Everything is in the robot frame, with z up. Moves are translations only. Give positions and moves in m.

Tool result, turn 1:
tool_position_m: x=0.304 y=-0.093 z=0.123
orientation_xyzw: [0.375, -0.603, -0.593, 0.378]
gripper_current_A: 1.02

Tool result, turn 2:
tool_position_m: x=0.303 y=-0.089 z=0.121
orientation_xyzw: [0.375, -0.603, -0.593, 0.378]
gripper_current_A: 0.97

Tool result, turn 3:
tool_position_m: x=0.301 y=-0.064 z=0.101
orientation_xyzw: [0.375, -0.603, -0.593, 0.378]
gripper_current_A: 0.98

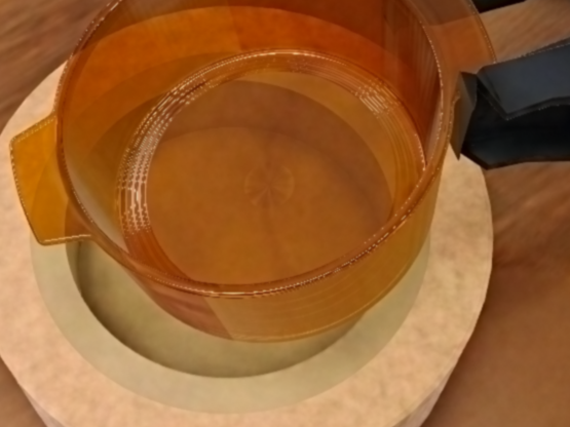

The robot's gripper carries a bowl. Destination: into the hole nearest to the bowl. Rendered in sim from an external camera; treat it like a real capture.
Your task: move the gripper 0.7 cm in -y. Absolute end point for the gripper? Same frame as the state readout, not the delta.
x=0.301 y=-0.071 z=0.101

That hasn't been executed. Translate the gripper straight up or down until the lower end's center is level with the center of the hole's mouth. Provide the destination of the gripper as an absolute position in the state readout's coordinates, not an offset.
x=0.301 y=-0.064 z=0.087

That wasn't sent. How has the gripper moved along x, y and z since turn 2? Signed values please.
x=-0.002 y=0.025 z=-0.020
